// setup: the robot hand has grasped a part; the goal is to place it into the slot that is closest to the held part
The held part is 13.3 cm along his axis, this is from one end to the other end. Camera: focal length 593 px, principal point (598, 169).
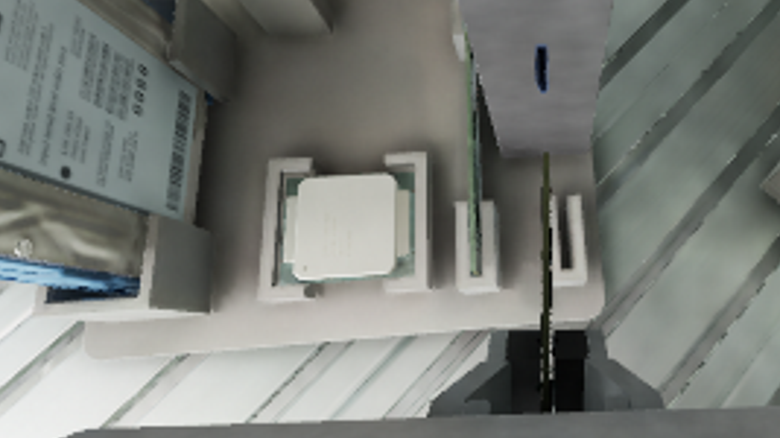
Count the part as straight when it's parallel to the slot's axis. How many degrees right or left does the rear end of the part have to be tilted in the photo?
4° right.

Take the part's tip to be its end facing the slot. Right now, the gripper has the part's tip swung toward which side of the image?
Right
